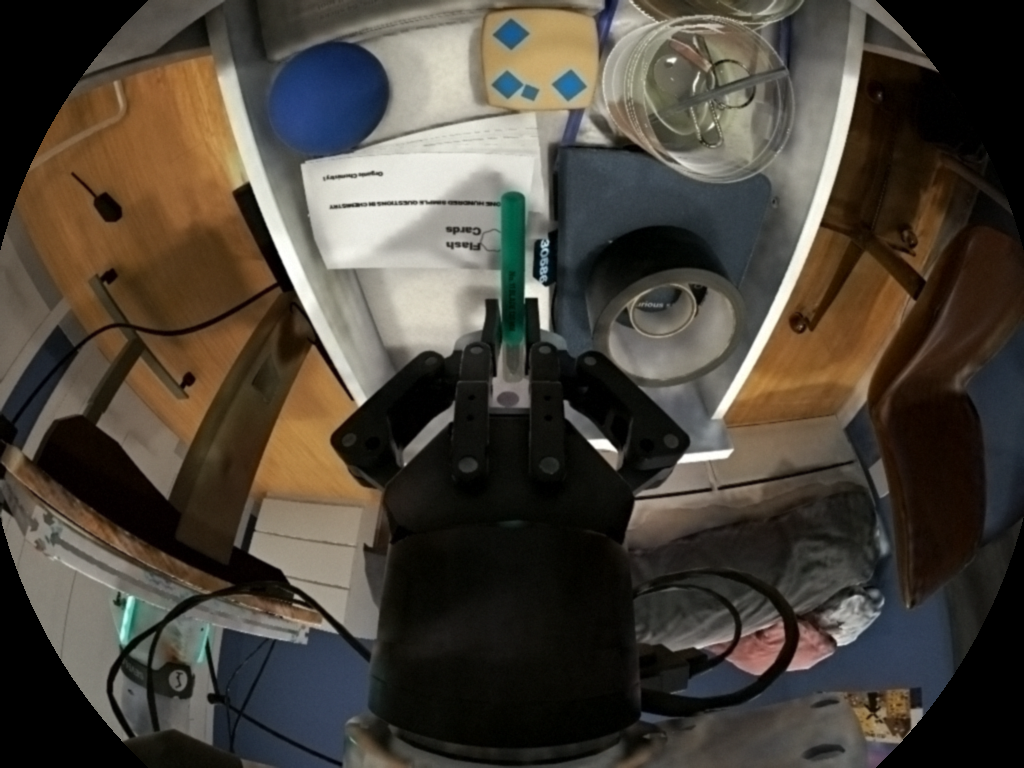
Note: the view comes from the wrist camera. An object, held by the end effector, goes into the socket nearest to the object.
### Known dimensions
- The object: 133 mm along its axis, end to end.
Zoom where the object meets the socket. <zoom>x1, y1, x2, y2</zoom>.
<zoom>470, 310, 590, 430</zoom>
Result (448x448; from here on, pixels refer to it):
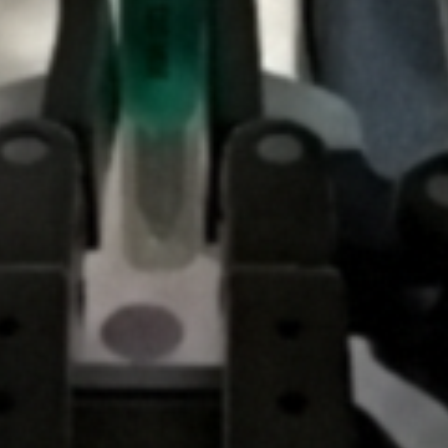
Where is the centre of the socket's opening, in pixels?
x=142, y=332
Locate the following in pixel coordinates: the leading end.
x=160, y=265
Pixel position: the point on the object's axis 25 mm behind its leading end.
x=160, y=180
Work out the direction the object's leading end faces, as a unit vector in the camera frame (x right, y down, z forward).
[0.00, 0.55, 0.84]
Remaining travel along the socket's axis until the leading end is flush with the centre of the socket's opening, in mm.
18.9 mm
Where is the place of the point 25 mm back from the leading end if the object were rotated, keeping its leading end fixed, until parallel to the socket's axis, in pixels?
x=159, y=164
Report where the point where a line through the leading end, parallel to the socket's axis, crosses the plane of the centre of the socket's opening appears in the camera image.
x=160, y=331
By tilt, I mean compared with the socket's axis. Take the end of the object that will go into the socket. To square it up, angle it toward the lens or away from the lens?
Toward the lens
